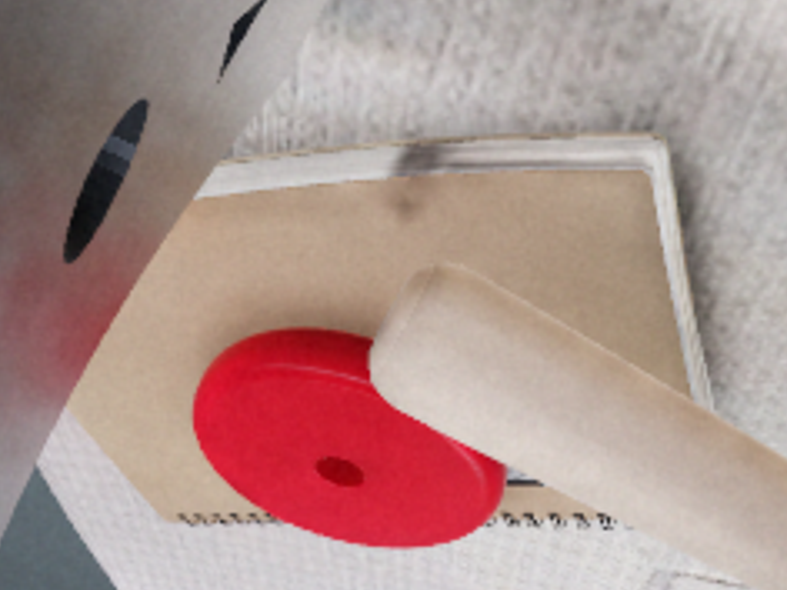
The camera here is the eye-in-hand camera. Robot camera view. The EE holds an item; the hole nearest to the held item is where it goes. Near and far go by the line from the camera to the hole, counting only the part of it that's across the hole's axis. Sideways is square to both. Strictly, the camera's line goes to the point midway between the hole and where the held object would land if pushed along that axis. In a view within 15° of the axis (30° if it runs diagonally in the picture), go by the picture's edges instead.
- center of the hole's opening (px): x=105, y=180
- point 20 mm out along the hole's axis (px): x=278, y=260
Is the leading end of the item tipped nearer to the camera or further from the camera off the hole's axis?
further
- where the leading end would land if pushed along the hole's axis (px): x=100, y=180
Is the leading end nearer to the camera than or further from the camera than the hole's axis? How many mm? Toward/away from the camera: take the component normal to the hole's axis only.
2 mm nearer
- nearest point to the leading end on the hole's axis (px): x=388, y=311
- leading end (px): x=388, y=314
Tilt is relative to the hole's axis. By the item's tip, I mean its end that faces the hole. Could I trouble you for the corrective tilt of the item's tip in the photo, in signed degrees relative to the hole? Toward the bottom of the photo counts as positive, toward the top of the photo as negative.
+2°
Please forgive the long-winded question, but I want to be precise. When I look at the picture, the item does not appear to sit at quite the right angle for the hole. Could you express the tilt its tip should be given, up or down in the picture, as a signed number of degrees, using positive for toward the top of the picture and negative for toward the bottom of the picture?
-2°
